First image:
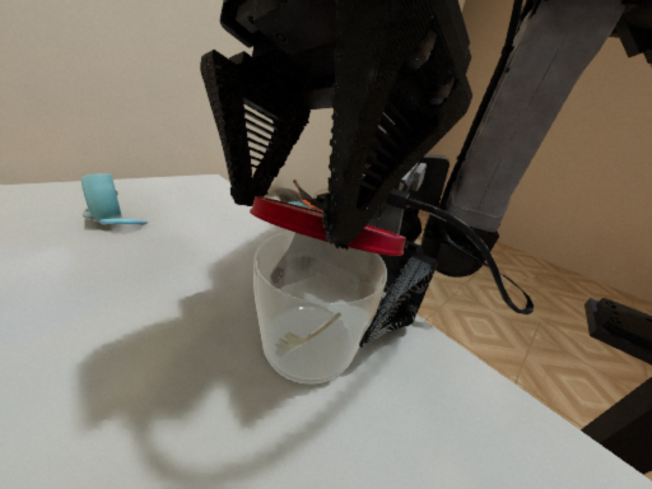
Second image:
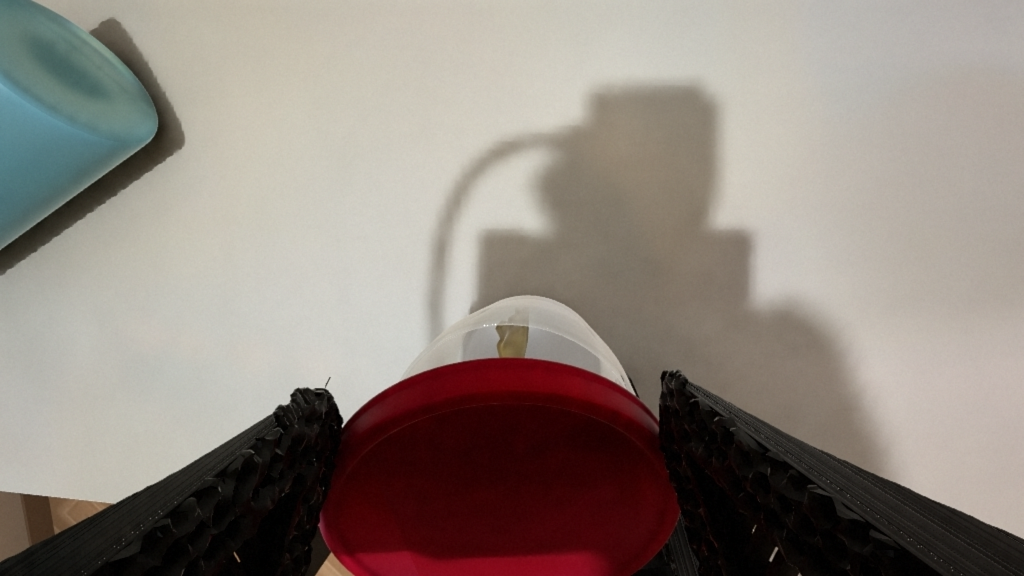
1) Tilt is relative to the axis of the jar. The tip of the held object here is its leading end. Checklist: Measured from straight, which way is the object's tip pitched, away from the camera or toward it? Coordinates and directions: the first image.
The tip is pitched 20° toward the camera.
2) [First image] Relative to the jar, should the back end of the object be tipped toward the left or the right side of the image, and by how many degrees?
Toward the left side, 7 degrees
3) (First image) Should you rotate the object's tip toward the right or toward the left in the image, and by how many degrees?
Toward the right, 7°
